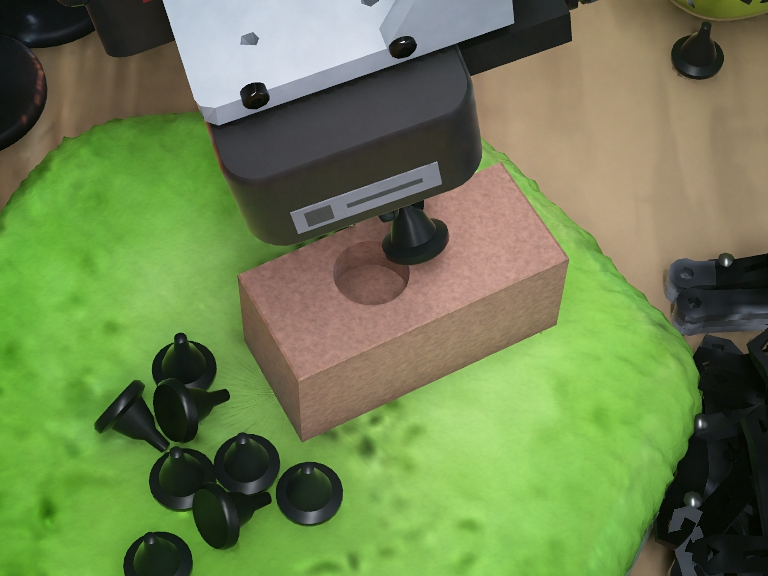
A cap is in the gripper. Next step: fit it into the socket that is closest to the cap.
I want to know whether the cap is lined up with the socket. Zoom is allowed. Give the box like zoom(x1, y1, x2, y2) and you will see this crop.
zoom(260, 110, 520, 370)
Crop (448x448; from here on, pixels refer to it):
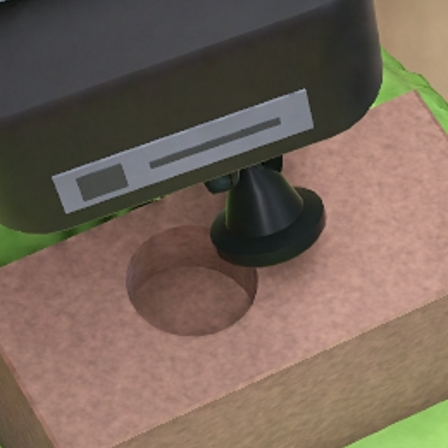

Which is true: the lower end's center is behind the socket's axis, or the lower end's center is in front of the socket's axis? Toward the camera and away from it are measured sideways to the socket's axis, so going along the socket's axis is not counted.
Behind

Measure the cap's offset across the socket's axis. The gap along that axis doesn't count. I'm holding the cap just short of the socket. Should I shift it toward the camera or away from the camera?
I should shift it toward the camera.

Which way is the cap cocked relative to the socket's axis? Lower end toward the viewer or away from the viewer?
Toward

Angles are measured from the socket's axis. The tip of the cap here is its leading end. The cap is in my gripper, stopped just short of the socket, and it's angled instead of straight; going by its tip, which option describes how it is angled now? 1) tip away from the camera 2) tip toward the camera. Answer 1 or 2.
2

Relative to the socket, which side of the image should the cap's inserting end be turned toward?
Left

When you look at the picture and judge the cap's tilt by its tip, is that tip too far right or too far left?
The tip is too far right.

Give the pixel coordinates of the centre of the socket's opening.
[191, 280]

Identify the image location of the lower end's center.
[271, 236]

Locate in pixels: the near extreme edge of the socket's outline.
[189, 336]

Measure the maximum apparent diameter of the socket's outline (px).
133

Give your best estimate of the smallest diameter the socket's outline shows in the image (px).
111

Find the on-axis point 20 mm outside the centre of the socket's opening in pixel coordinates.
[193, 196]

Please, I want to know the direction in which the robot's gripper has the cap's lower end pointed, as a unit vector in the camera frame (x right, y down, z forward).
[0.27, 0.79, 0.55]

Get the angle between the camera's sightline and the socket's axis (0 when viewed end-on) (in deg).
32.8

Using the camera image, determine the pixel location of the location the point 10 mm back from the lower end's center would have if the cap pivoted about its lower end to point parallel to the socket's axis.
[274, 194]

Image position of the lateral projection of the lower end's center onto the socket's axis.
[192, 253]

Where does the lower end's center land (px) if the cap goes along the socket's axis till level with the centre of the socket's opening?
[270, 263]
